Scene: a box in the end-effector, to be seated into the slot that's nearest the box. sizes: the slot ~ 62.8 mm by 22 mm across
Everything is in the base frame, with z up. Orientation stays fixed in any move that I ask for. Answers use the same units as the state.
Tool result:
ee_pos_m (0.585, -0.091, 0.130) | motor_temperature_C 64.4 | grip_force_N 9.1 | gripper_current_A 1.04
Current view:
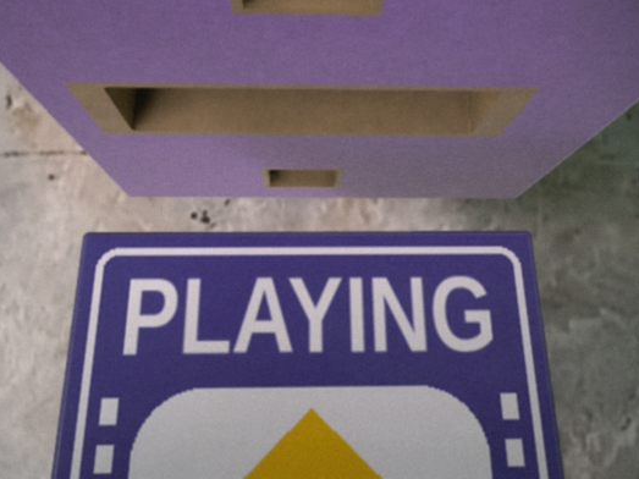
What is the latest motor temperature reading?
64.4 C
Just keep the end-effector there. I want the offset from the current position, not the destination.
(0.000, 0.000, 0.000)
